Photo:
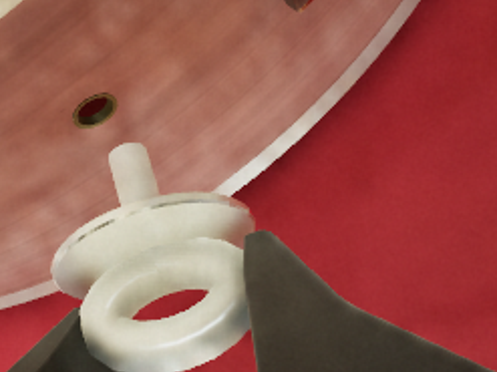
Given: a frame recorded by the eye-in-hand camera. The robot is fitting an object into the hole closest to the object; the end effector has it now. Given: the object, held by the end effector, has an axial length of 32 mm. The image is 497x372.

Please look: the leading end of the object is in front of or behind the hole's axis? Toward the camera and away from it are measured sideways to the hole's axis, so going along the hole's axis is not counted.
in front
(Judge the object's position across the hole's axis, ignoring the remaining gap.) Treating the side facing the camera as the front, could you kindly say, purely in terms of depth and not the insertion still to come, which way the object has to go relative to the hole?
Toward the back
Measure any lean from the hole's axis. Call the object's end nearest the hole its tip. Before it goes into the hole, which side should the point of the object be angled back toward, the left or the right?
It should be angled back toward the left.
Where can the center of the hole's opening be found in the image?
(95, 112)
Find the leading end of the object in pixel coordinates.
(127, 154)
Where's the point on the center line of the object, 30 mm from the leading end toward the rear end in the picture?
(184, 355)
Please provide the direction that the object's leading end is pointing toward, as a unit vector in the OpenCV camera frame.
[-0.26, -0.84, 0.48]
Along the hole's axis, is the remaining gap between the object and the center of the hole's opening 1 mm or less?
no
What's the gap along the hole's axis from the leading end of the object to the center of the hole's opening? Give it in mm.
14.5 mm
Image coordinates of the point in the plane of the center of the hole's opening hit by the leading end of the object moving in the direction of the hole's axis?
(85, 82)
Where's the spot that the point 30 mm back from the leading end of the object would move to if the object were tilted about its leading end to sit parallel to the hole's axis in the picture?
(233, 337)
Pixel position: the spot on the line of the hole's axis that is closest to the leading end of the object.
(134, 180)
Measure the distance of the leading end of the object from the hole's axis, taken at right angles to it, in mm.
8.1 mm
